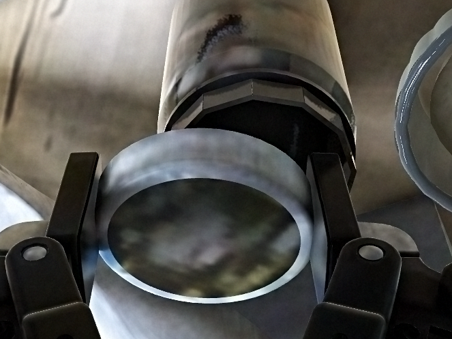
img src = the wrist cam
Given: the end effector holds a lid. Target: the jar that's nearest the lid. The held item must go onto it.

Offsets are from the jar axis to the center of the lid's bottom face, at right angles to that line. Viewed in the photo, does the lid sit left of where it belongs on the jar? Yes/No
Yes
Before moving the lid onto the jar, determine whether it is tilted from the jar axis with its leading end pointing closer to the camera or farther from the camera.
closer
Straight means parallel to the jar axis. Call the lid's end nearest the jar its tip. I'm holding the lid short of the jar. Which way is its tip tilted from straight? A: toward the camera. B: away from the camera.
A
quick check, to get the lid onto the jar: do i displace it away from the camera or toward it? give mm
toward the camera, 3.3 mm
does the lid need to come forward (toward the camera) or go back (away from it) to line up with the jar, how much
forward, 3.3 mm
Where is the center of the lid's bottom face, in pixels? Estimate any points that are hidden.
(204, 203)
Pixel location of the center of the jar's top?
(258, 177)
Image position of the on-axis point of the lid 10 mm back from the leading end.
(203, 236)
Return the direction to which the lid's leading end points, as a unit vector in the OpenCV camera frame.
[0.04, -0.69, 0.72]
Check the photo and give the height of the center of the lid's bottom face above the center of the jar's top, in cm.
0.64 cm
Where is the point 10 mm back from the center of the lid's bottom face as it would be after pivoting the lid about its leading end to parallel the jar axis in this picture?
(203, 229)
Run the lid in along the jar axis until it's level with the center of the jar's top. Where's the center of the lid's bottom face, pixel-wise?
(205, 188)
